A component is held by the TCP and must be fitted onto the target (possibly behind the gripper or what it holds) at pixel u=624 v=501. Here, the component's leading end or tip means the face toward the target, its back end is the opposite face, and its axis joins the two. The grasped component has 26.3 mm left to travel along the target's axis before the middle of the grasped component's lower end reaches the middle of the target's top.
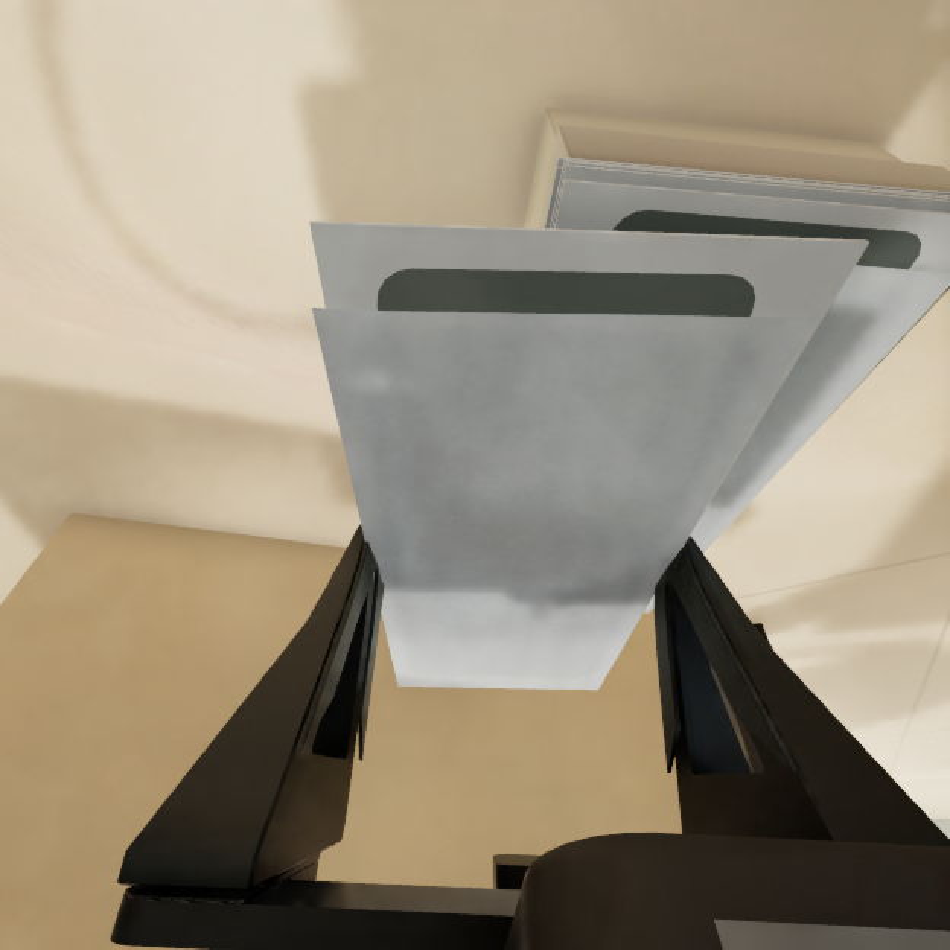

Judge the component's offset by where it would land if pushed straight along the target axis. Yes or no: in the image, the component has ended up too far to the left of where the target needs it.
Yes

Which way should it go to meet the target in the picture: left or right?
Right

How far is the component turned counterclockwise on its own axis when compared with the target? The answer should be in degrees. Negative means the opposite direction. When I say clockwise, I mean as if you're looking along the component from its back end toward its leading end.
3

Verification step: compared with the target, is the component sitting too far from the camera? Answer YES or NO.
NO

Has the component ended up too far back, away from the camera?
No

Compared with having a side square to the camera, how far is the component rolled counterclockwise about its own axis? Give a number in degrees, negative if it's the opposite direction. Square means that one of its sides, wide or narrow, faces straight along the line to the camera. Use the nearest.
-9

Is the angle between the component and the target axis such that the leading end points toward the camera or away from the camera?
Away

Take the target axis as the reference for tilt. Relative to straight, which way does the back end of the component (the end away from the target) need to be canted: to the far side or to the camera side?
Far side

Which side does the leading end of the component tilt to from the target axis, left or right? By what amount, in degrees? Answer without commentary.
1° left
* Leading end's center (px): (521, 564)
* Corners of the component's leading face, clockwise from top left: (310, 220), (867, 239), (596, 685), (397, 681)
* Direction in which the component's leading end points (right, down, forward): [0.01, -0.73, 0.68]
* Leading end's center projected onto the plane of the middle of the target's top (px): (515, 490)
